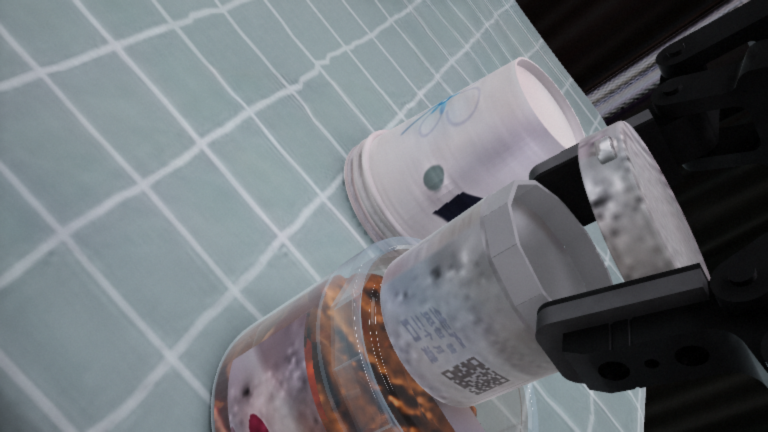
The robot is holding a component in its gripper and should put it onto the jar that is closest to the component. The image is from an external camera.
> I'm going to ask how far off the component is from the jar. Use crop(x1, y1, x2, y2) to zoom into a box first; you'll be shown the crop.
crop(438, 50, 768, 380)
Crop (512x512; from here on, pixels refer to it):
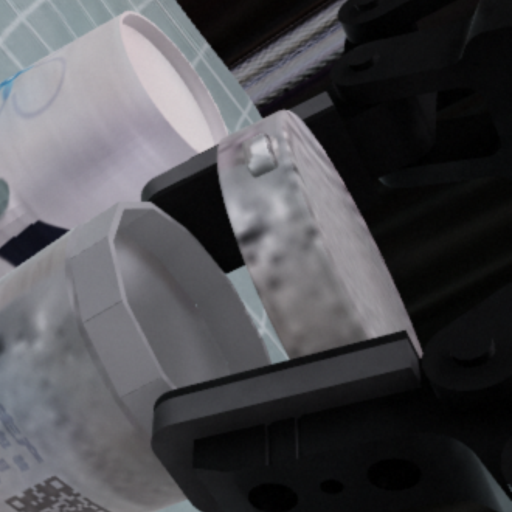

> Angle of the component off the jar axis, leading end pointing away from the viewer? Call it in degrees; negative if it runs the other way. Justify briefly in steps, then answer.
If it were straight, the component would be seen about 74° from end-on
It's seen about 80° from end-on
Its back end leans 80 - 74 = 6° away from the viewer, so its leading end points toward the viewer
Answer: -6

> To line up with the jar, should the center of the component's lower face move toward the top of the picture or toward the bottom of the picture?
up

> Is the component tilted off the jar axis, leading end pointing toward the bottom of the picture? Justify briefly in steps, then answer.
Leading end at (297, 291)
10 mm back along its center line: (358, 267)
If it were straight, that would be at (354, 261)
The difference has a component of 6.8 px toward the bottom of the picture
At about 6.58 px/mm, that's 6.8 / 6.58 = 1.0 mm
Its back end leans asin(1.0 / 10) = 6° that way, so its leading end points toward the top of the picture
Answer: no

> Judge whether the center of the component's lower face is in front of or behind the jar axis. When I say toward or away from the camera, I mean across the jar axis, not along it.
behind

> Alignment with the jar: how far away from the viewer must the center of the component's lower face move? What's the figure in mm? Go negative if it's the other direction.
-1.6
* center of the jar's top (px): (200, 324)
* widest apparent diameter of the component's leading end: 347 px
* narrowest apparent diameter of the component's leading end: 66 px
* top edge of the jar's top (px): (128, 198)
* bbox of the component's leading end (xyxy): [215, 138, 373, 456]
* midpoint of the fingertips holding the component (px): (180, 333)
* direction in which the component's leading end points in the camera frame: [-0.80, 0.40, 0.46]
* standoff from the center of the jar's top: 16.1 mm
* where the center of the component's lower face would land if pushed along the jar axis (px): (212, 336)
